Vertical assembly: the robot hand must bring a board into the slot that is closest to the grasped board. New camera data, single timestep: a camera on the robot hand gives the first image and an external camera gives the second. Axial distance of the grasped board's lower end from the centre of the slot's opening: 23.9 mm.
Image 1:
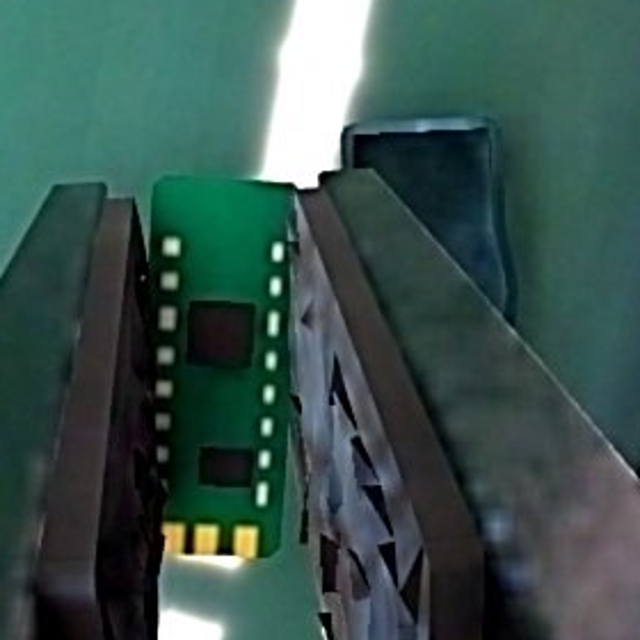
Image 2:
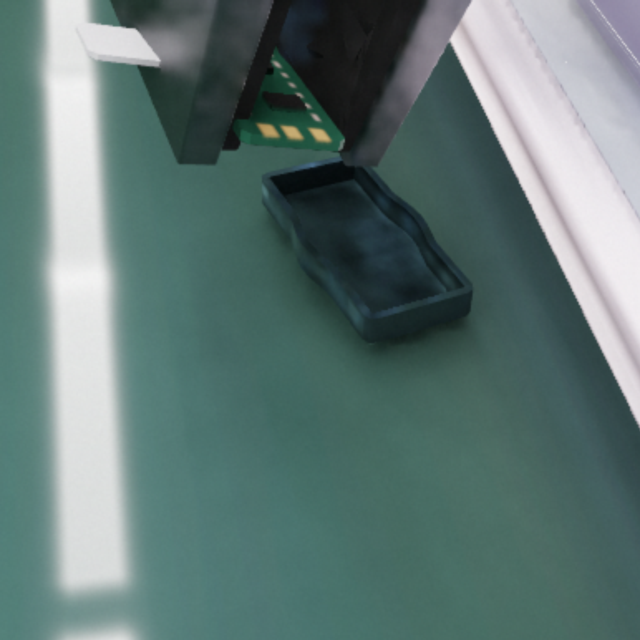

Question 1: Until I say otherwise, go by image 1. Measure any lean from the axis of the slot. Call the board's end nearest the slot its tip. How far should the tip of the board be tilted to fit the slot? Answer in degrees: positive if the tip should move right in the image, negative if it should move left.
+14°
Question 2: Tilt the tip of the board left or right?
Right
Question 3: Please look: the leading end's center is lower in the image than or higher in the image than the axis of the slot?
Lower
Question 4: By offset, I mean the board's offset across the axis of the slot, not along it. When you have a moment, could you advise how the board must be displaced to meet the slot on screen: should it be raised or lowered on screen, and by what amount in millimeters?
Raised, 2.4 mm
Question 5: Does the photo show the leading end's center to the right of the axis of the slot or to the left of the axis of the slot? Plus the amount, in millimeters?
Left, 14.8 mm
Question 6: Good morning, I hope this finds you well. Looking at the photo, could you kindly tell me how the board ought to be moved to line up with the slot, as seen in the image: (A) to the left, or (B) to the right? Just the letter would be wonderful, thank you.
B
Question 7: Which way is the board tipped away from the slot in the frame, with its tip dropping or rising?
dropping
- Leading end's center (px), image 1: (217, 370)
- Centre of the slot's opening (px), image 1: (427, 295)
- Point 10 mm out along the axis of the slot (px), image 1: (424, 313)
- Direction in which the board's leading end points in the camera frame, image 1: [0.00, -0.03, 1.00]
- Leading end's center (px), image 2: (252, 86)
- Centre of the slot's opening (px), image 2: (363, 230)
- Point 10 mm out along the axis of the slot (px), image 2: (365, 162)
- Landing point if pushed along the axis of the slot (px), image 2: (260, 265)
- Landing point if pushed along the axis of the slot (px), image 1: (273, 315)
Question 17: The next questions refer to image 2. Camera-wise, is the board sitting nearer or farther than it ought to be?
nearer
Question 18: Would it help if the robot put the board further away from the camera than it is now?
Yes
